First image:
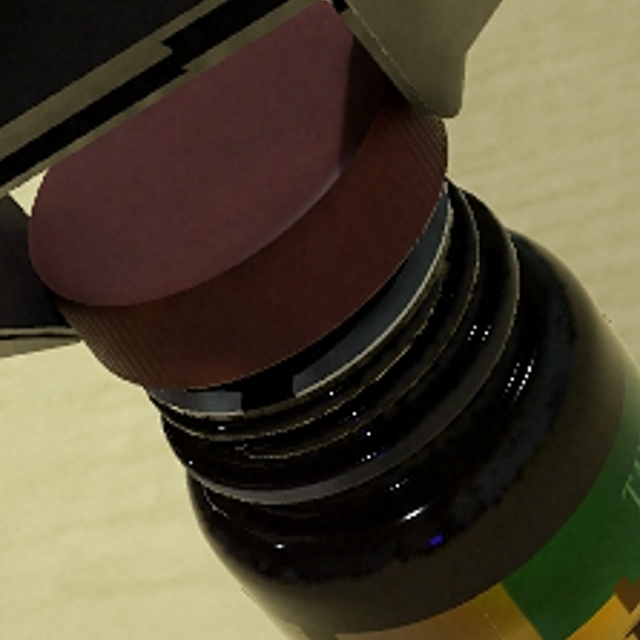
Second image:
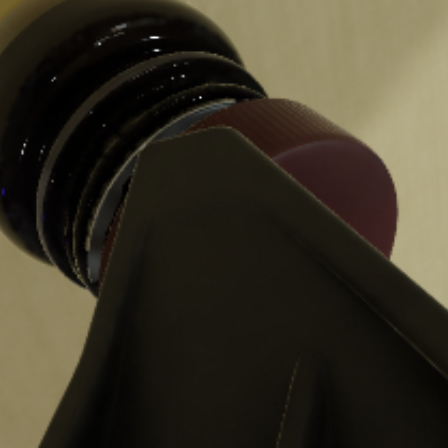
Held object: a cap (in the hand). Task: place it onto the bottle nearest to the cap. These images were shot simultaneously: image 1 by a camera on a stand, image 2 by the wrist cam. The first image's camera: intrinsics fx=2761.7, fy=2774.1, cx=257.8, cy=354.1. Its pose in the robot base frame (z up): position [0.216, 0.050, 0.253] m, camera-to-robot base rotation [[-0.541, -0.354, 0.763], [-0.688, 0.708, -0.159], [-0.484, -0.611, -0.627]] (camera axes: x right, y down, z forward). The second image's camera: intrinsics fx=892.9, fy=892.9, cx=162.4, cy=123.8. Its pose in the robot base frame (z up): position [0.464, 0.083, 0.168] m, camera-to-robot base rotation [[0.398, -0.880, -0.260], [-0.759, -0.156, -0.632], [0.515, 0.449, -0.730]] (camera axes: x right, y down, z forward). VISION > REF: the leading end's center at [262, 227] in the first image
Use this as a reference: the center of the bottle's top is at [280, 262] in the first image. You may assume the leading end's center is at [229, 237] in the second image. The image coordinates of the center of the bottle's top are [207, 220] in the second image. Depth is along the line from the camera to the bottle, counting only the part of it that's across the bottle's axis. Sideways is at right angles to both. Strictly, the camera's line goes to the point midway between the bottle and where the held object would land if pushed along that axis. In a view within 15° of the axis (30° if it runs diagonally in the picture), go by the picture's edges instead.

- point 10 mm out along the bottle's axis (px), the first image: [230, 195]
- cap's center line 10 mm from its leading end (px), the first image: [209, 157]
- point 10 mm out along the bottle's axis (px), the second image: [250, 261]
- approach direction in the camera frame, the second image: [-0.52, -0.45, 0.73]
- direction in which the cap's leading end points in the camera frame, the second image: [-0.55, -0.41, 0.73]
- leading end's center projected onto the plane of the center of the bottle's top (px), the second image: [211, 220]
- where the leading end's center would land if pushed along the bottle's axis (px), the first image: [284, 256]
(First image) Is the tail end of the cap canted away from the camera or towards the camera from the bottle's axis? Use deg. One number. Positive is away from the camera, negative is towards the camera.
3.0
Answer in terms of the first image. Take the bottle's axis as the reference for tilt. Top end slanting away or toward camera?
away
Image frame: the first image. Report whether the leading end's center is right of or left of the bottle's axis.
right
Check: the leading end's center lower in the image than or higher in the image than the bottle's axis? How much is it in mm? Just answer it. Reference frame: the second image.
0.5 mm higher
